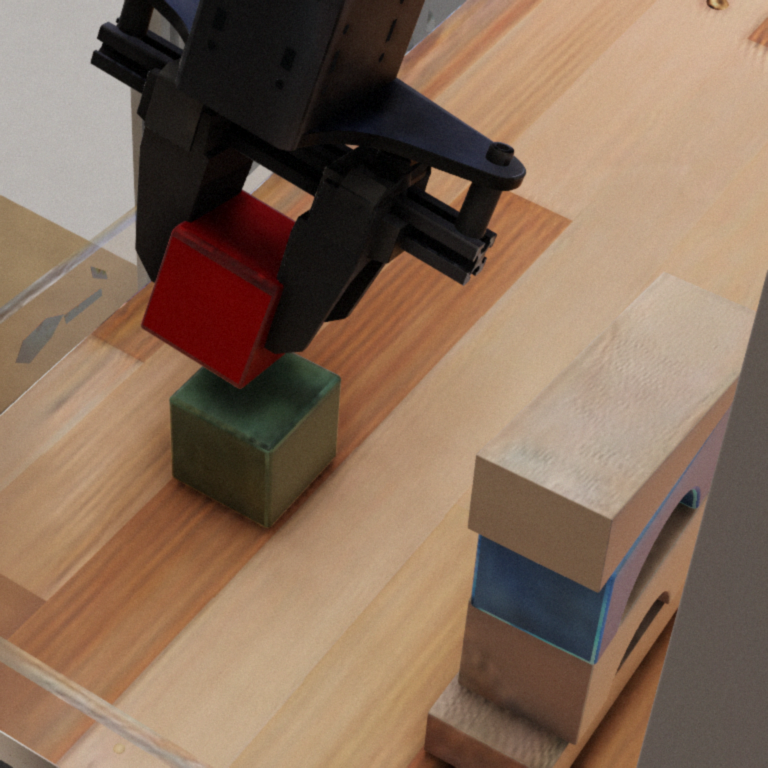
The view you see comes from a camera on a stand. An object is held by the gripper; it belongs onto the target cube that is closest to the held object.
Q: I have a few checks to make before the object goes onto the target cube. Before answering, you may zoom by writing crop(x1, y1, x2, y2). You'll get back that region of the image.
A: crop(0, 130, 470, 600)
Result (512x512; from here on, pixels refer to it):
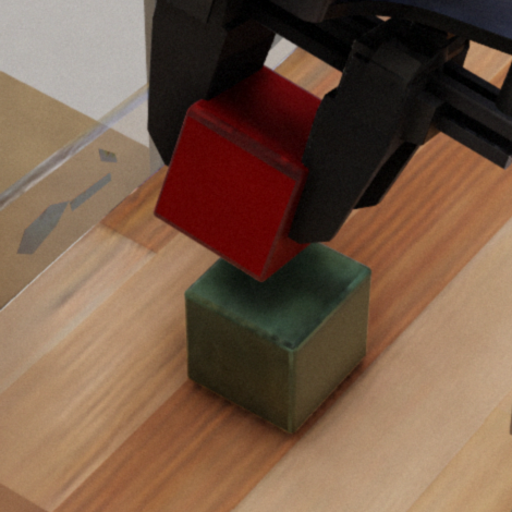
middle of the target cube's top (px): (278,278)
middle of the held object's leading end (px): (241,224)
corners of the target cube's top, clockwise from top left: (181,291), (263,211), (374,266), (294,351)
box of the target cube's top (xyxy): [181, 211, 374, 351]
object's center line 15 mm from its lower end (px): (261,169)
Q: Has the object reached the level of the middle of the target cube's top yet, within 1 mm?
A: no
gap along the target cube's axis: 10 mm
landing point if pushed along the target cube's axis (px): (241,257)
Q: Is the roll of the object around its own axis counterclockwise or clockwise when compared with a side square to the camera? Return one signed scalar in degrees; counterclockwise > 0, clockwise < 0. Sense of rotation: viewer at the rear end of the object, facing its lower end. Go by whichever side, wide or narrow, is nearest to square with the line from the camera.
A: -20
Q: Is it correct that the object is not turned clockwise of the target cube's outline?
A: Yes
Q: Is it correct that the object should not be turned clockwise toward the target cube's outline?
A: No
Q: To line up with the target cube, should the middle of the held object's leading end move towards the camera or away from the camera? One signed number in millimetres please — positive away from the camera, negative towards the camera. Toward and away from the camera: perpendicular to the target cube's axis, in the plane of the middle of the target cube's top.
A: -6
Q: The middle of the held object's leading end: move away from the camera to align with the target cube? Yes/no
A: no
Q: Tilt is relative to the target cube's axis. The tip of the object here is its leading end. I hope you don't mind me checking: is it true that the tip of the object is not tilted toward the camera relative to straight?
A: No
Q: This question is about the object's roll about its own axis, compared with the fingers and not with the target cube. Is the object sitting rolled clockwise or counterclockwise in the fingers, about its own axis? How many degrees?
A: 1 degree counterclockwise
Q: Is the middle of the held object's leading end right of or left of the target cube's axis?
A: left
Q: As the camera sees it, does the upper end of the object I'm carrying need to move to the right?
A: No
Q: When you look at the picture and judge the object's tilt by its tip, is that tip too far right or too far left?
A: The tip is too far left.
